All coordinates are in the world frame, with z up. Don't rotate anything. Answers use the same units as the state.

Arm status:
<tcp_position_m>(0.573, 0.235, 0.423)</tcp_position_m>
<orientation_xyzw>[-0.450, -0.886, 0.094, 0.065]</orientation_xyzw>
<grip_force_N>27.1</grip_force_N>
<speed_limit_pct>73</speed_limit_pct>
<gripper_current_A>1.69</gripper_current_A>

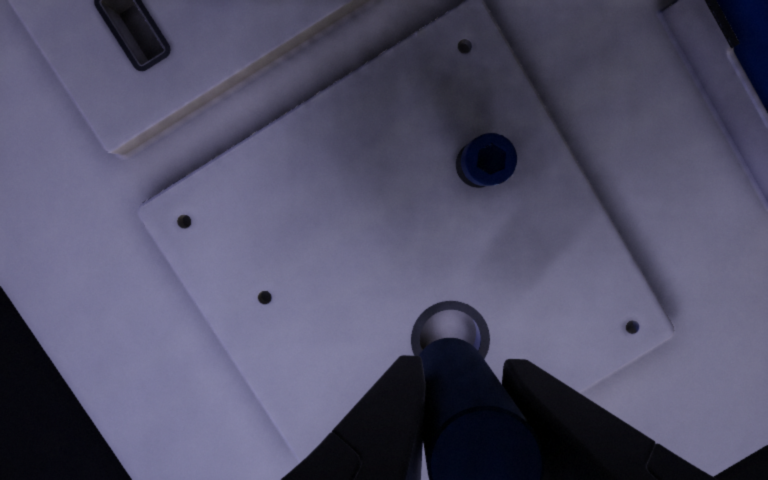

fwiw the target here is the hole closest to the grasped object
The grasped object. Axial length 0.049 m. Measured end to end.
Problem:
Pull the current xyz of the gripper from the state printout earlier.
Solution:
(0.573, 0.235, 0.423)
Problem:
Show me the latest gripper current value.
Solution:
1.69 A
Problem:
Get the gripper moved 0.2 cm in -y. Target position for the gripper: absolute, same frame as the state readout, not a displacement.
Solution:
(0.573, 0.233, 0.423)
